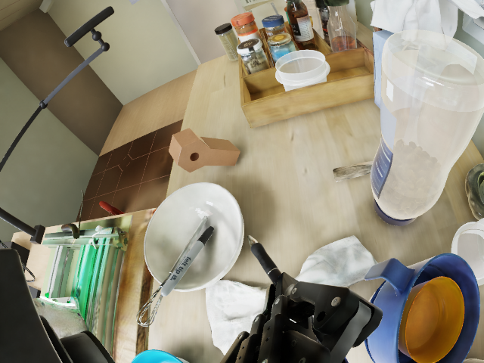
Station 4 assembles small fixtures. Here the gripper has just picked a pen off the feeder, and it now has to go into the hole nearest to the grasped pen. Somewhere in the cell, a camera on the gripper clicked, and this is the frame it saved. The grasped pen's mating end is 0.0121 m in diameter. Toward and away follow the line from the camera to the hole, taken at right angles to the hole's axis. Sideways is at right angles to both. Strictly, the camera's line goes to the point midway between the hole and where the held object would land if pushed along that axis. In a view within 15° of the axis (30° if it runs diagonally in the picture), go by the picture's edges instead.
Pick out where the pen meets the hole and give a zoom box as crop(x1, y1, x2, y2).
crop(150, 140, 310, 300)
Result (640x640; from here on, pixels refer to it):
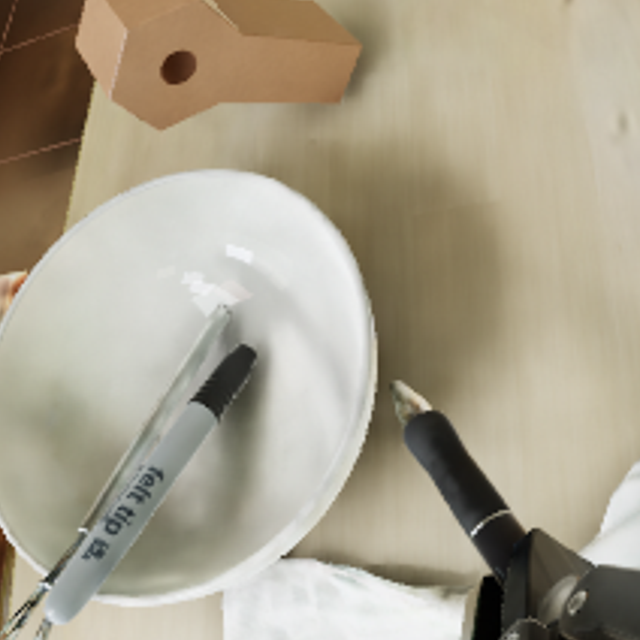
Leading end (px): (394, 383)
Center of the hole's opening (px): (178, 67)
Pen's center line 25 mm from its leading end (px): (444, 457)
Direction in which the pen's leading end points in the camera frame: [-0.45, -0.56, 0.70]
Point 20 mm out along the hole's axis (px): (201, 96)
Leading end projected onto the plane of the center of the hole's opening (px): (166, 83)
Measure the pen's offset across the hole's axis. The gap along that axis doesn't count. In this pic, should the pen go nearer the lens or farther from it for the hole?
Nearer
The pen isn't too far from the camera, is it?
Yes, it is.
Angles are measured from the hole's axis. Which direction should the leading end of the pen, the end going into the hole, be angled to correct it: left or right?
left
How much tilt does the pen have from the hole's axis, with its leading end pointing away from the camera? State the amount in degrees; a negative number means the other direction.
5
